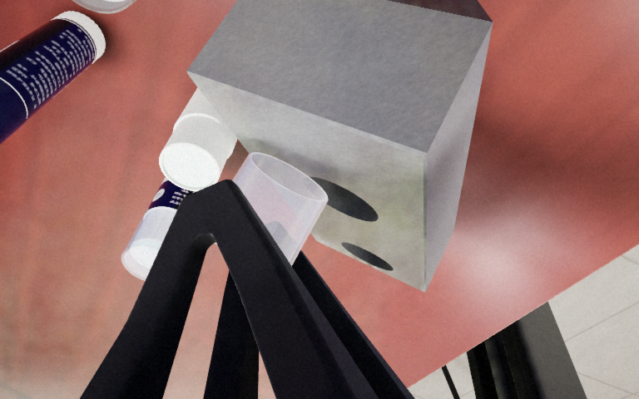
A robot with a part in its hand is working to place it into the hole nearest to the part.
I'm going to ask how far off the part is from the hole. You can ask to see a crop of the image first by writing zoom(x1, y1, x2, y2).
zoom(100, 10, 420, 330)
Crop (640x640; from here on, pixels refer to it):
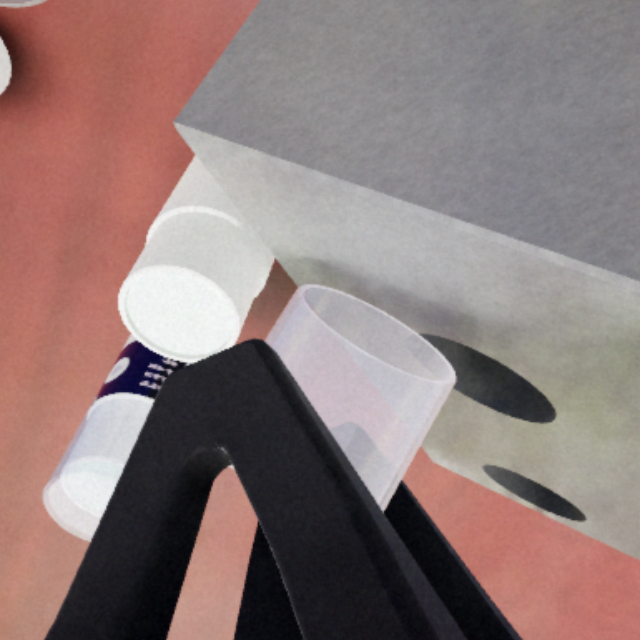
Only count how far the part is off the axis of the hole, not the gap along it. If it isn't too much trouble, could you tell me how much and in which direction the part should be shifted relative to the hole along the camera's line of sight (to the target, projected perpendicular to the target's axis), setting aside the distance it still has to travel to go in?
12.2 mm away from the camera
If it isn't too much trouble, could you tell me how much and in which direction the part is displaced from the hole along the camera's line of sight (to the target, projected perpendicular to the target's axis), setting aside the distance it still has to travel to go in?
12.2 mm toward the camera
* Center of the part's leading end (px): (376, 336)
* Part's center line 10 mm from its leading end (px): (340, 398)
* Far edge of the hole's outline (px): (465, 395)
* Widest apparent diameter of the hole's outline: 168 px
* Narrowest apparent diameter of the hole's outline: 46 px
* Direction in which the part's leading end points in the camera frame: [0.47, -0.85, 0.24]
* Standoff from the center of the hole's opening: 5.3 mm
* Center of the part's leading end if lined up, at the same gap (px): (464, 409)
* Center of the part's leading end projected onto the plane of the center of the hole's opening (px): (395, 304)
